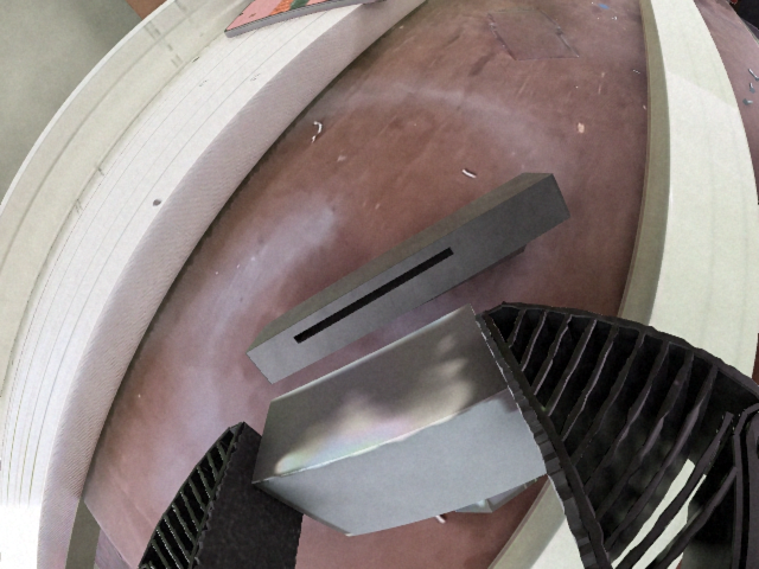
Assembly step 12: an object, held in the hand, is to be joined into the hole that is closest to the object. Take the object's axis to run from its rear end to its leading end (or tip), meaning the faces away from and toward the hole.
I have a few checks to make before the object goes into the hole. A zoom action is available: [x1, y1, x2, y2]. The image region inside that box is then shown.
[160, 160, 520, 520]
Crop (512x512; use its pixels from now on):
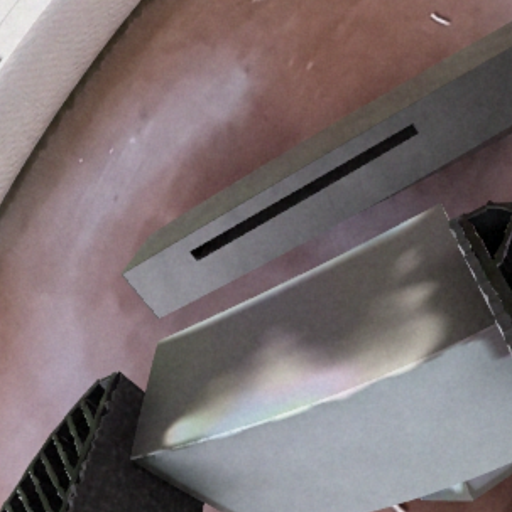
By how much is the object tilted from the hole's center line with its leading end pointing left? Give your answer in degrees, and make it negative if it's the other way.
3
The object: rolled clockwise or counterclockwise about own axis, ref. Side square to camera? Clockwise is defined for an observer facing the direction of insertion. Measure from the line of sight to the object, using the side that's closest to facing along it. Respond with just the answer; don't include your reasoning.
counterclockwise
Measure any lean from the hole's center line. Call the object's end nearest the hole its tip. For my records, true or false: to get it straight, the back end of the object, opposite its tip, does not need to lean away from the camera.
True
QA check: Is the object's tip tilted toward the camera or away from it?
The tip is tilted 8° toward the camera.
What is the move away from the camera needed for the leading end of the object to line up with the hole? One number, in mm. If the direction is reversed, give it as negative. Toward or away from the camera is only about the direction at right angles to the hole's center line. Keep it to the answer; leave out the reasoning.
-5
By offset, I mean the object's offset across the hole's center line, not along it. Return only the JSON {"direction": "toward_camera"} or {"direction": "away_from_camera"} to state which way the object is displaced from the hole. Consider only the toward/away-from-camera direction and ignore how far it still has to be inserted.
{"direction": "away_from_camera"}
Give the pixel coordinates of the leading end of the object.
(285, 286)
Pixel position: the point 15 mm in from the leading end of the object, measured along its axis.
(282, 354)
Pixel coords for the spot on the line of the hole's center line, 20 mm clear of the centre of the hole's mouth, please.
(292, 238)
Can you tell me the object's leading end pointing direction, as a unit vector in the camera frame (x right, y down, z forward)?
[-0.02, -0.46, 0.89]
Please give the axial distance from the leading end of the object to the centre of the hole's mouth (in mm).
28
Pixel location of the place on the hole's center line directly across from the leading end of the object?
(289, 259)
